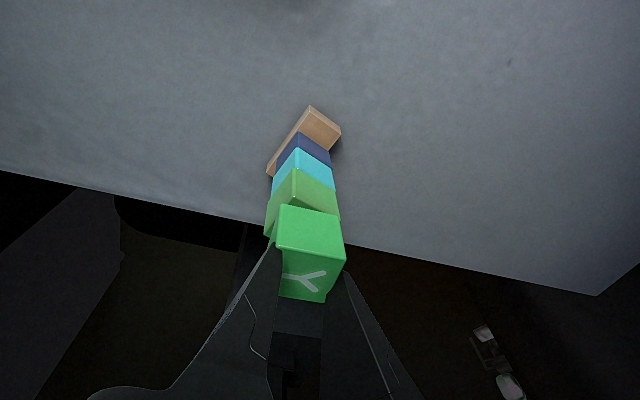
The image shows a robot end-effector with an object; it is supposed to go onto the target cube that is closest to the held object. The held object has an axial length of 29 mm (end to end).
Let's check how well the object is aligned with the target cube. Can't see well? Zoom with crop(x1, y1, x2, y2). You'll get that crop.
crop(240, 160, 380, 300)
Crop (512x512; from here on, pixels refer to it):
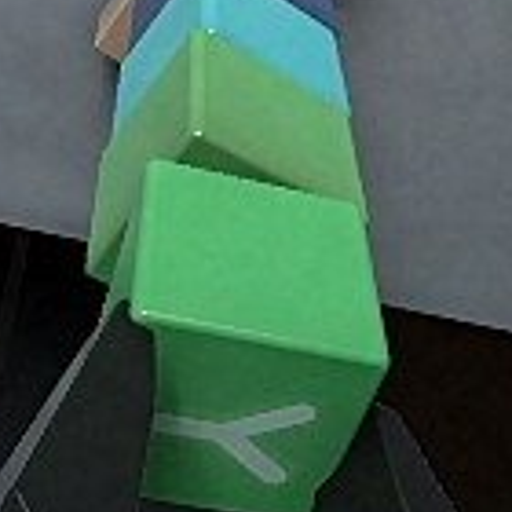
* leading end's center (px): (228,263)
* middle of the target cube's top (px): (227,251)
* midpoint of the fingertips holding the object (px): (228,377)
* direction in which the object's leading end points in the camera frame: [-0.06, -0.55, 0.83]
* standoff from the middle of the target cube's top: 2 mm
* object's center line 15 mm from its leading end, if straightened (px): (230,341)
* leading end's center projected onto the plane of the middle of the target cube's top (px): (227,253)

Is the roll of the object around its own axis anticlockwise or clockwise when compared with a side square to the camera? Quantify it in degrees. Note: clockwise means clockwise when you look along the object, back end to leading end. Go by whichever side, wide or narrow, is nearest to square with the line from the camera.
16° clockwise

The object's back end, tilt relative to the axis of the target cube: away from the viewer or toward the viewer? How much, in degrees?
0°

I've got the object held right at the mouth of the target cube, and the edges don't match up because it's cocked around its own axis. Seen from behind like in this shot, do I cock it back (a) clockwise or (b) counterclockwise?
a

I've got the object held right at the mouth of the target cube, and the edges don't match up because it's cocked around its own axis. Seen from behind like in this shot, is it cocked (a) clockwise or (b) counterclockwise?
b

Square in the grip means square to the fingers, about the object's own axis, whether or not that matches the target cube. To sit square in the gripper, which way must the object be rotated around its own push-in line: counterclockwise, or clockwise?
It must be rotated clockwise, by 15 degrees.

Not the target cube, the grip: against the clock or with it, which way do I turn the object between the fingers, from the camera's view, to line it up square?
with
